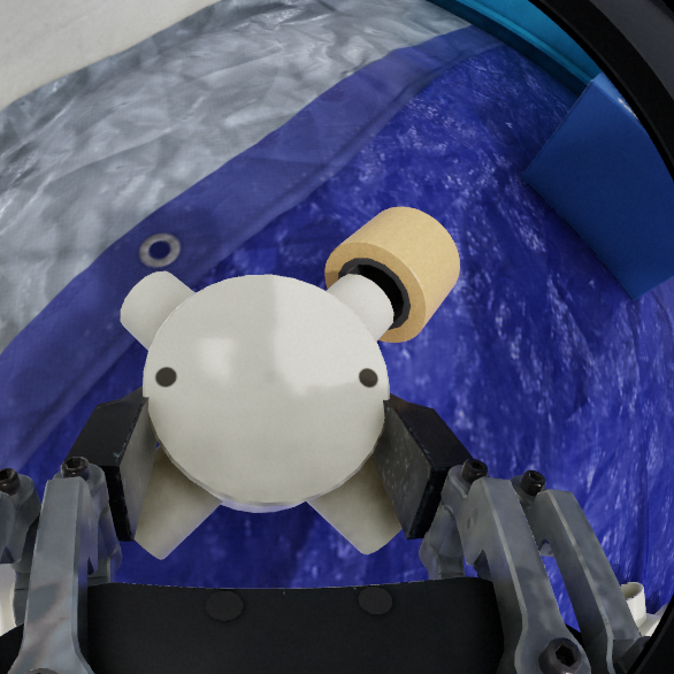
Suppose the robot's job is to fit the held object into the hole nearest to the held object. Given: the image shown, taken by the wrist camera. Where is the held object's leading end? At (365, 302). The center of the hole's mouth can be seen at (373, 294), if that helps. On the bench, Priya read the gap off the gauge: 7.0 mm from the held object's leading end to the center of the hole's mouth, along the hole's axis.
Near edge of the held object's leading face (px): (380, 286)
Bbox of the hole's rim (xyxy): [344, 264, 403, 323]
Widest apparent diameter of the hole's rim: 69 px
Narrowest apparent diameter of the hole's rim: 47 px
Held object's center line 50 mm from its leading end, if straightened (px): (280, 390)
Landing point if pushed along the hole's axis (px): (375, 292)

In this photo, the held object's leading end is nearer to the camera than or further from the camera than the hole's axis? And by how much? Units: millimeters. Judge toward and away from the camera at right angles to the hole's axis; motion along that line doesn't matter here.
Nearer, 2 mm

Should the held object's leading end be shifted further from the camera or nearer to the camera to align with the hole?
Further

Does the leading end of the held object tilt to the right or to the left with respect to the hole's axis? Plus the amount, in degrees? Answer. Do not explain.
Right, 1°

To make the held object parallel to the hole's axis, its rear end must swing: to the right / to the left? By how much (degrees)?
Right, 1°

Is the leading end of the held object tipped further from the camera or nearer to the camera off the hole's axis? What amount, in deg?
Nearer, 7°
